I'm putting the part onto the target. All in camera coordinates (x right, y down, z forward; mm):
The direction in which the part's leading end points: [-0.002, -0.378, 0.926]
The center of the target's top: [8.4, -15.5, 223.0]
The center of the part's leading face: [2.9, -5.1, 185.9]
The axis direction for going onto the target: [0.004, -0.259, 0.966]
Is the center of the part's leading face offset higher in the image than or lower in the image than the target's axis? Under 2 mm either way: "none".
none

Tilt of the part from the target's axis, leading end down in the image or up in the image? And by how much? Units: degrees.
Up, 7°

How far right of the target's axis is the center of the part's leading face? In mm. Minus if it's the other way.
-5.4
